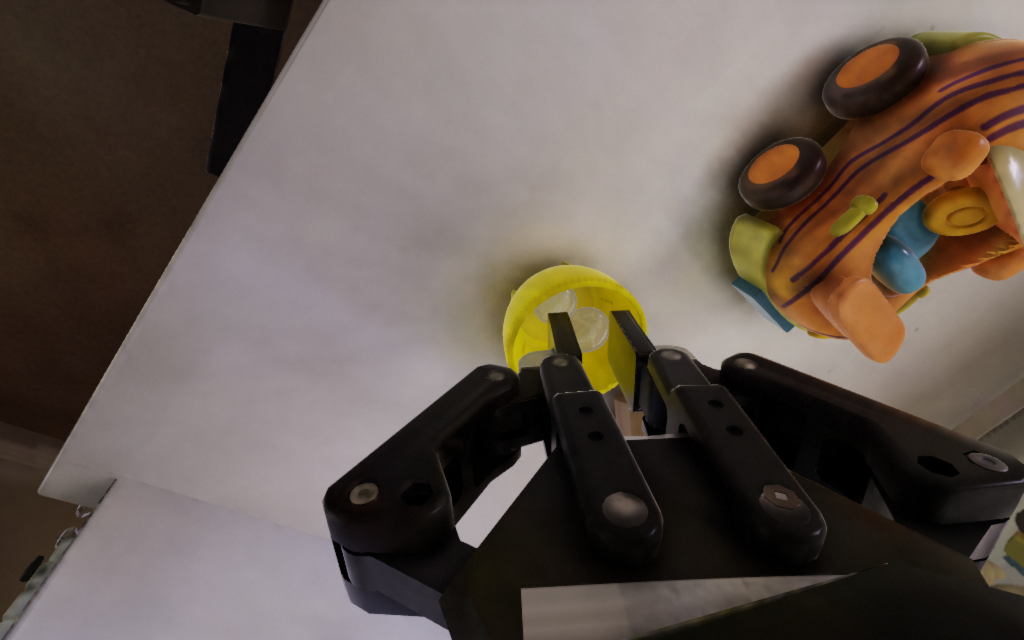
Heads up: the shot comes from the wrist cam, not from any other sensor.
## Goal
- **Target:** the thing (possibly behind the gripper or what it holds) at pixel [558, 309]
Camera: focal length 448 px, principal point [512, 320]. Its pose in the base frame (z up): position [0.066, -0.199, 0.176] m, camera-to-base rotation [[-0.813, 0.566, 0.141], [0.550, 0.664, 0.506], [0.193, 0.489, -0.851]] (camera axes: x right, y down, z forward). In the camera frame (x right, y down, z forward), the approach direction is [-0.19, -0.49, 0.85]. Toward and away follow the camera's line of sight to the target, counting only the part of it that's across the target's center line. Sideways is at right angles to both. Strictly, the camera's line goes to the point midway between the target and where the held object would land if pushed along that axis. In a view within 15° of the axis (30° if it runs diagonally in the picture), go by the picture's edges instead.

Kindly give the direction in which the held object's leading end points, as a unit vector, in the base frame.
[-0.17, 0.03, -0.99]

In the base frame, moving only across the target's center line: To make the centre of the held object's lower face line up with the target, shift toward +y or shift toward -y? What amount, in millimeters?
+y, 2.2 mm

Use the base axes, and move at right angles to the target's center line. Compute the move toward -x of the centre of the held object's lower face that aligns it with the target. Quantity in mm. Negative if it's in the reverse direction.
-5.2

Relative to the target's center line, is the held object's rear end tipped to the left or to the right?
Left

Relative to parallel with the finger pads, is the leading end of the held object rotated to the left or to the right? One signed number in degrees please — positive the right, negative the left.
0

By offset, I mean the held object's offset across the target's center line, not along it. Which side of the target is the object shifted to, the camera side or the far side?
The camera side, 2.5 mm.

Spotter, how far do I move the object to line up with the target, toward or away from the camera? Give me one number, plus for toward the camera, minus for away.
-2.5 mm
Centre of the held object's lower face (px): [584, 326]
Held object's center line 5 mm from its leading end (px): [586, 333]
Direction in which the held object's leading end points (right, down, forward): [-0.04, -0.56, 0.83]
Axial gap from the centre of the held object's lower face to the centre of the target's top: 23.7 mm
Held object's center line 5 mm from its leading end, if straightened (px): [588, 333]
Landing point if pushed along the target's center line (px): [566, 299]
